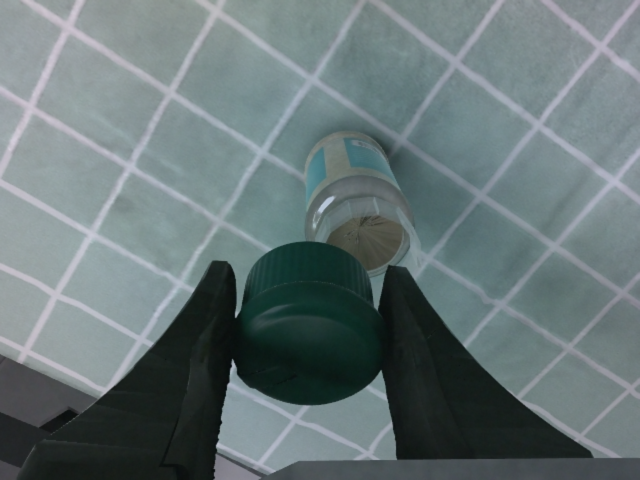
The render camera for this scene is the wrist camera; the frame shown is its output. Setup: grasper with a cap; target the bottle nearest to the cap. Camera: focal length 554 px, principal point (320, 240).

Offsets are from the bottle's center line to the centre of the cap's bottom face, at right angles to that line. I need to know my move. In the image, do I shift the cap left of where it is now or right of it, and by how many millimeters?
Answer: Right of it, 18 mm
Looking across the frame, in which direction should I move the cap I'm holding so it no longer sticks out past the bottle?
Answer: To the right.
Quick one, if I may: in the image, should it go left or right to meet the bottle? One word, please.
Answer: right
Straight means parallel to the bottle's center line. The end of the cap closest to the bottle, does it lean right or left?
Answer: It leans right.
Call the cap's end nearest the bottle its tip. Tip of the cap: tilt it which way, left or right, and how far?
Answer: 3° to the left
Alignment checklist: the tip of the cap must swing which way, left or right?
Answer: left
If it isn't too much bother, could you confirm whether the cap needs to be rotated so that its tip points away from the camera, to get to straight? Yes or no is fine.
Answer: Yes
